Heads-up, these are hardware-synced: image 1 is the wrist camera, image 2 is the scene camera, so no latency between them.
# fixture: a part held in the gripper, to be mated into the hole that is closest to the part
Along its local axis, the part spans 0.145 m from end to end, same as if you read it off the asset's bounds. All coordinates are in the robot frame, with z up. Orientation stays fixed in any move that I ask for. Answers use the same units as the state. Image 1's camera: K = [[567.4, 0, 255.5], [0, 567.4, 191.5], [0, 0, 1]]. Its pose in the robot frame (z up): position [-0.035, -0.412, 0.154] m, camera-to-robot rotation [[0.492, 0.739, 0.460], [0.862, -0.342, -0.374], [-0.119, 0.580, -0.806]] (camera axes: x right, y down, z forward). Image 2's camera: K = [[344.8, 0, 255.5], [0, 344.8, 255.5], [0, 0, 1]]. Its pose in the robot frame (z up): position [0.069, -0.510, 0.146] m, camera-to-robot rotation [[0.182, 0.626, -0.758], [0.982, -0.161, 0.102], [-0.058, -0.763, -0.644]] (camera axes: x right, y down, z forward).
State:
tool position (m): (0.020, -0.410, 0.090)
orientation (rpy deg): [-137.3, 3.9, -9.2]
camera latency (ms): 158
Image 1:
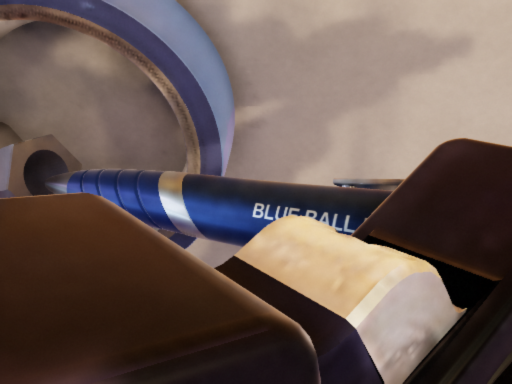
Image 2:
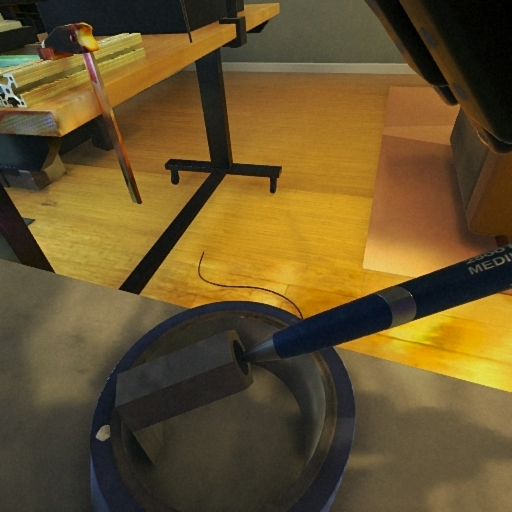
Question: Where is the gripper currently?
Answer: (0.020, -0.410, 0.090)
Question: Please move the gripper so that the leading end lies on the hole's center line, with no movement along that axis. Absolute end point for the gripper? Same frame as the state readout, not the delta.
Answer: (0.019, -0.410, 0.089)
